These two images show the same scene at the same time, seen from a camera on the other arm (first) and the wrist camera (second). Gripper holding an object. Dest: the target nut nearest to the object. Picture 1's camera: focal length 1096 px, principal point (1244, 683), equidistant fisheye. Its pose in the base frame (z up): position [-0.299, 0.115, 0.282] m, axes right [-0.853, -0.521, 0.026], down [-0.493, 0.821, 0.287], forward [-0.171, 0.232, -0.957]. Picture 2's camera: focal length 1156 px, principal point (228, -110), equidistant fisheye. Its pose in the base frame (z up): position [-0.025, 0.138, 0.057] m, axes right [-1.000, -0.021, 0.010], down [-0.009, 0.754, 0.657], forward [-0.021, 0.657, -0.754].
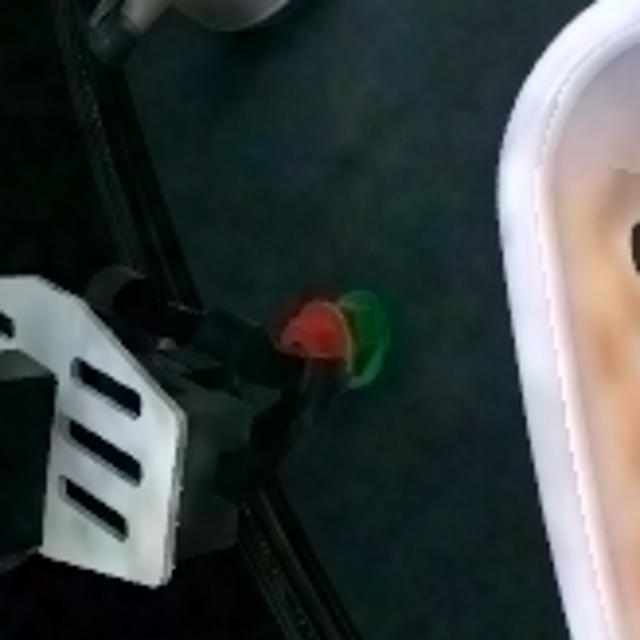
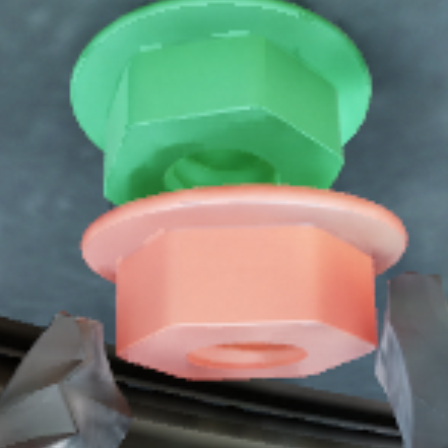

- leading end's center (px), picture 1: (325, 350)
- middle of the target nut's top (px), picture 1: (334, 340)
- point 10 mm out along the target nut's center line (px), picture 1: (315, 342)
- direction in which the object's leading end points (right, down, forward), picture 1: [0.08, -0.46, 0.88]
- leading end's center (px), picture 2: (243, 240)
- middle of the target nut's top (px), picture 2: (220, 183)
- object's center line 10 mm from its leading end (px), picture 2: (246, 330)
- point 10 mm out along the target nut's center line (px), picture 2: (221, 262)
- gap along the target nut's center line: 6.1 mm
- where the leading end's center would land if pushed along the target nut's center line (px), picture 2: (242, 193)
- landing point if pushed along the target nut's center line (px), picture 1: (336, 349)

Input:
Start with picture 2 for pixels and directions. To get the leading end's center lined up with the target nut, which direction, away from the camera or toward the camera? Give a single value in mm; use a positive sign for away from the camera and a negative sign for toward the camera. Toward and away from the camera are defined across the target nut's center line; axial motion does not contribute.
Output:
-2.1

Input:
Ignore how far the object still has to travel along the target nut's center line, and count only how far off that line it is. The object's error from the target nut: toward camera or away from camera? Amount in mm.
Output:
Away from camera, 2.1 mm.

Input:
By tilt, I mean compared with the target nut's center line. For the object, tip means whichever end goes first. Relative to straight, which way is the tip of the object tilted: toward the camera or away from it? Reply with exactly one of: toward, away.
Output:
toward

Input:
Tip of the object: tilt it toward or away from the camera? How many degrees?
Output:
Away, 12°

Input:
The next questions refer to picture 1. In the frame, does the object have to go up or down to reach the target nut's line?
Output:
It has to go up in the frame.

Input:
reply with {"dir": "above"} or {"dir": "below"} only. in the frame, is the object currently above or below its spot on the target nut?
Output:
{"dir": "below"}
